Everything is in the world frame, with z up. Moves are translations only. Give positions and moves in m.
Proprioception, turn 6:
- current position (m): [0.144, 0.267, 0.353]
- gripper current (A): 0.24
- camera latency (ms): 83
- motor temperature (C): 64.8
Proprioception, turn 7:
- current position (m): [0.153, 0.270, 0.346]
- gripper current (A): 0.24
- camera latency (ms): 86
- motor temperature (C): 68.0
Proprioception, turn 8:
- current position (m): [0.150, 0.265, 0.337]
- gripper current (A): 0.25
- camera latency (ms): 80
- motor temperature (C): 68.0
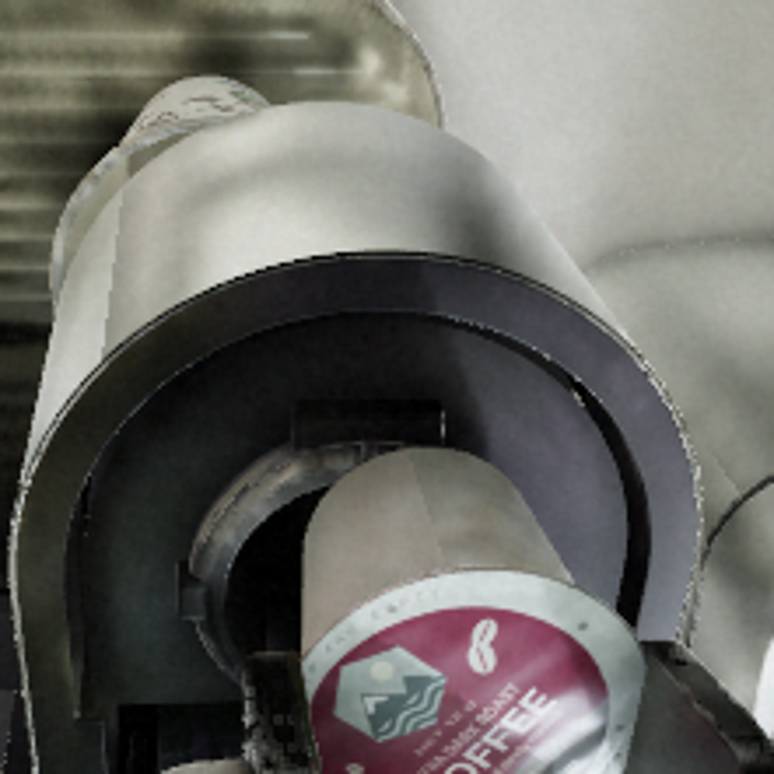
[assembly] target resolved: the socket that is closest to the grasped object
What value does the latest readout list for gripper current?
0.25 A

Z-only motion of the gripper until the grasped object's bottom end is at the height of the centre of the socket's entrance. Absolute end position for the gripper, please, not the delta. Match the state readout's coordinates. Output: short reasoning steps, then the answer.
Now at [0.150, 0.265, 0.337]
Move by [0.000, 0.000, -0.001]
x: 0.150 + 0.000 = 0.150
y: 0.265 + 0.000 = 0.265
z: 0.337 - 0.001 = 0.336
Final answer: [0.150, 0.265, 0.336]

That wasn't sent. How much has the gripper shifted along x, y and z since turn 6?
[0.006, -0.002, -0.016]
